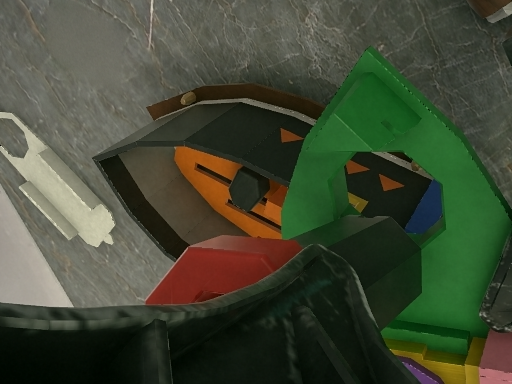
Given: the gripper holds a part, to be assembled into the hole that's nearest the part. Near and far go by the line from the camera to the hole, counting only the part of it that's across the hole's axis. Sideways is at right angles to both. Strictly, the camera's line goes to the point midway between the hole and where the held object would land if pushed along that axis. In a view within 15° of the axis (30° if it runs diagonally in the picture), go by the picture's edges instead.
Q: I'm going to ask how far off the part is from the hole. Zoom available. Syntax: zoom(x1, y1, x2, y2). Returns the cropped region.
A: zoom(242, 114, 512, 384)
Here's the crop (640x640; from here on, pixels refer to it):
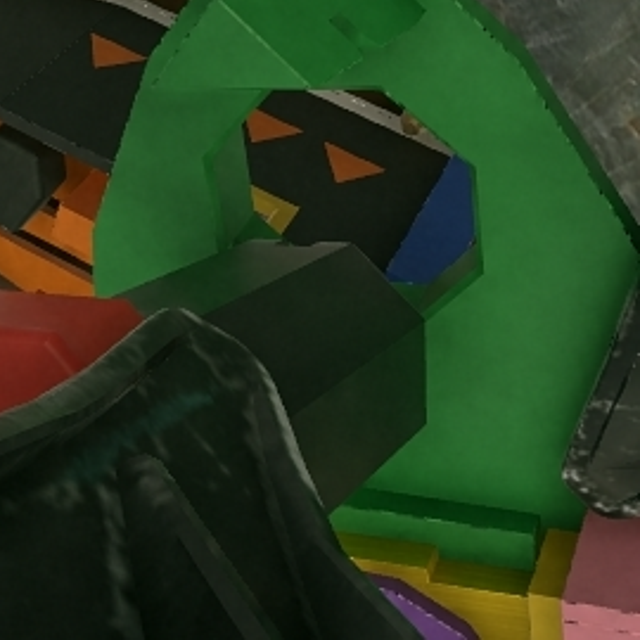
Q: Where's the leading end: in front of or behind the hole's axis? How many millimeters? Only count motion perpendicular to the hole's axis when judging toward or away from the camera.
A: 19 mm behind
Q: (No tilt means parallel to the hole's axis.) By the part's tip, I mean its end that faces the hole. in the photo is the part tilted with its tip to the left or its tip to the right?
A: right
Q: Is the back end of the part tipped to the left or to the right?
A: left
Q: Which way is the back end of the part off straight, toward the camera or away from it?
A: Toward the camera, by 16°.
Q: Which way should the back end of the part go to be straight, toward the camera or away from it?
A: Away from the camera, by 16°.
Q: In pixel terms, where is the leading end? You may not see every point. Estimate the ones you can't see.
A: [312, 356]
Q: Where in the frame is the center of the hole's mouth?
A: [338, 214]
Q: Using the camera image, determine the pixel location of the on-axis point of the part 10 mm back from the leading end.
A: [290, 370]
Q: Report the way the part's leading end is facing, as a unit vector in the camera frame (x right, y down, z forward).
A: [0.52, -0.13, 0.85]
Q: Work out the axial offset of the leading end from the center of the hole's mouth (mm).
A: 13
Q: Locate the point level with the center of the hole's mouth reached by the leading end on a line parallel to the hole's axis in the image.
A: [335, 317]
